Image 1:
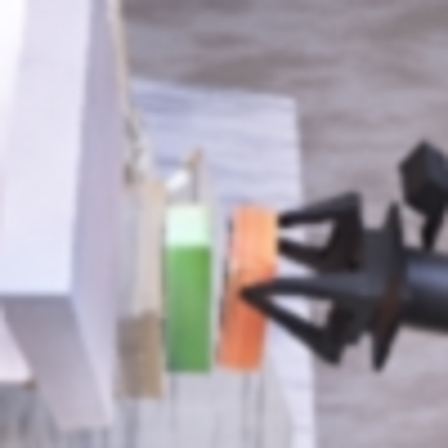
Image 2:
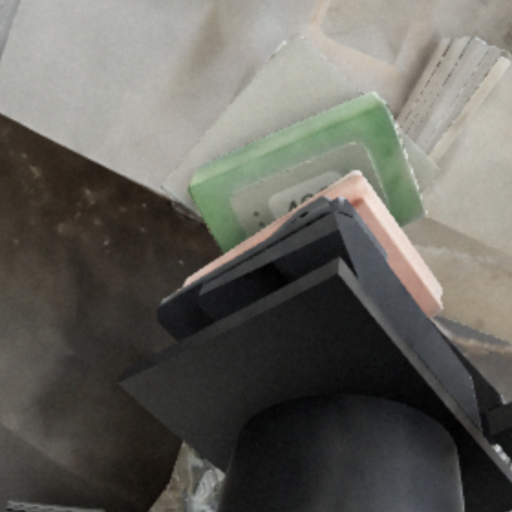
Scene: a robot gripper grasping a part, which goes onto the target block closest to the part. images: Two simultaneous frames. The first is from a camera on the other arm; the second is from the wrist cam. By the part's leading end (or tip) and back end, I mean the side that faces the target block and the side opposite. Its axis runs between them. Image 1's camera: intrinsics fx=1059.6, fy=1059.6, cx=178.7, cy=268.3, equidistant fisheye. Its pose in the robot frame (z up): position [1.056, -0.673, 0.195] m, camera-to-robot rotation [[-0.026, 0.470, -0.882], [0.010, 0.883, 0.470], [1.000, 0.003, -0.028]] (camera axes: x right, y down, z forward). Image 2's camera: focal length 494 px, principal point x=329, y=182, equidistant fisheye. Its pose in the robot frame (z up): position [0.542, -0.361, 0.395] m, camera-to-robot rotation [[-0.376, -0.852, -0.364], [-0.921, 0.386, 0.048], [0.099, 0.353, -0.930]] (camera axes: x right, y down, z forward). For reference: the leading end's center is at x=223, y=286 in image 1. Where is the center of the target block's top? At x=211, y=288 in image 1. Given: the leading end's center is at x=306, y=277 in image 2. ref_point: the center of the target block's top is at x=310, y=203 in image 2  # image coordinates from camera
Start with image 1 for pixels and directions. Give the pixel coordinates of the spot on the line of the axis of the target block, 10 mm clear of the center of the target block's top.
x=227, y=288
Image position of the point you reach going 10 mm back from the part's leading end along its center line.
x=238, y=288
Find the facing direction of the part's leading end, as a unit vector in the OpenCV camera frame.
[-0.99, -0.10, 0.03]
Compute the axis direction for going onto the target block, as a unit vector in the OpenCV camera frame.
[-1.00, 0.00, 0.03]
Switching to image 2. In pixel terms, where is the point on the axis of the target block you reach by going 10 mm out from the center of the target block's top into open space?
x=312, y=213
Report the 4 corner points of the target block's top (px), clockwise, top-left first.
x=185, y=188, x=387, y=102, x=429, y=217, x=243, y=292
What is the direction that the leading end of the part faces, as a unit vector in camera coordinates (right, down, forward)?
[0.00, -0.35, 0.94]
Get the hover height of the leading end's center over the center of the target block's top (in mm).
8.3
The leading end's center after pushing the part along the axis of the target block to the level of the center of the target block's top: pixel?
x=305, y=268
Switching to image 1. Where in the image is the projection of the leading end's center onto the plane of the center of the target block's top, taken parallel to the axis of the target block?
x=211, y=286
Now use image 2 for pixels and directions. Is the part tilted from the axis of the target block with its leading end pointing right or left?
right
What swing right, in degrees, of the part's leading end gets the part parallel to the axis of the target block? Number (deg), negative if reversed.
-5.7
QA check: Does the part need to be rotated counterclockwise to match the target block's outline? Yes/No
No
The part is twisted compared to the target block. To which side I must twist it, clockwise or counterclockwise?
Clockwise
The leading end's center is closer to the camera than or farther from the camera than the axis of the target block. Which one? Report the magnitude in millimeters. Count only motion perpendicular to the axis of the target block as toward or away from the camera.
32.1 mm farther
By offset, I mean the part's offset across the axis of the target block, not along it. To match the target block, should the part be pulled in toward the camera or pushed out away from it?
Pulled in
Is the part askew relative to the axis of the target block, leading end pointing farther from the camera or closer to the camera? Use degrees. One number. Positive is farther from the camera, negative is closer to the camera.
1.1
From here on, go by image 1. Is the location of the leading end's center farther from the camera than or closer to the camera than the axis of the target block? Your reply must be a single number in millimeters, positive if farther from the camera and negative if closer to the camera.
32.6
